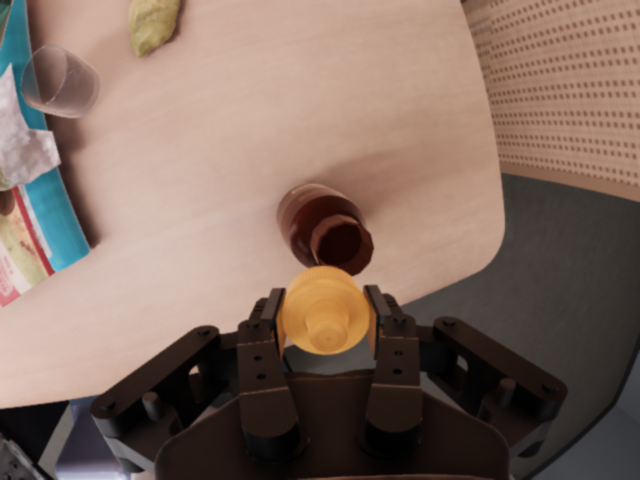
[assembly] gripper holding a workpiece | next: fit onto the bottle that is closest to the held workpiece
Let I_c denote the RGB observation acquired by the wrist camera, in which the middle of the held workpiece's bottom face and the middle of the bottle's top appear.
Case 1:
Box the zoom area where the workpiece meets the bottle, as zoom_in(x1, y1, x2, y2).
zoom_in(250, 180, 460, 390)
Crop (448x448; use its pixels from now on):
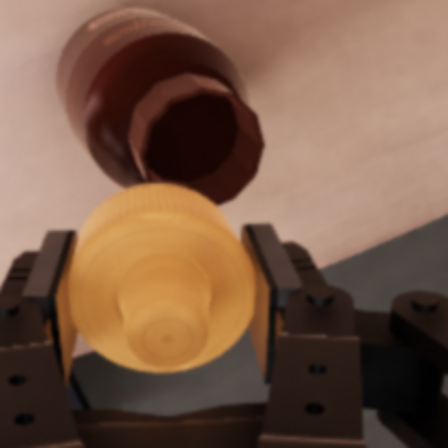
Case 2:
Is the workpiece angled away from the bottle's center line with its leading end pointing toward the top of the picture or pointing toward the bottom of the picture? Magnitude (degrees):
1 degree up
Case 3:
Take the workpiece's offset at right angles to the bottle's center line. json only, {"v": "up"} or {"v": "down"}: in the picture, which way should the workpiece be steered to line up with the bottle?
{"v": "up"}
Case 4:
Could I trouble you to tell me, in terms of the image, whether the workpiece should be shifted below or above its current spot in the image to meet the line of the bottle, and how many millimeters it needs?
Above, 17.0 mm
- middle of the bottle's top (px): (203, 150)
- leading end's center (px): (156, 254)
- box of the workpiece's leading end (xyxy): [77, 181, 235, 320]
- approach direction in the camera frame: [-0.19, -0.28, 0.94]
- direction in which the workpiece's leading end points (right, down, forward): [-0.01, -0.30, 0.95]
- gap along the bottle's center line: 25.2 mm
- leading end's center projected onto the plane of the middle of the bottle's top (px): (138, 213)
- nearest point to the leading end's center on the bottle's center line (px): (232, 183)
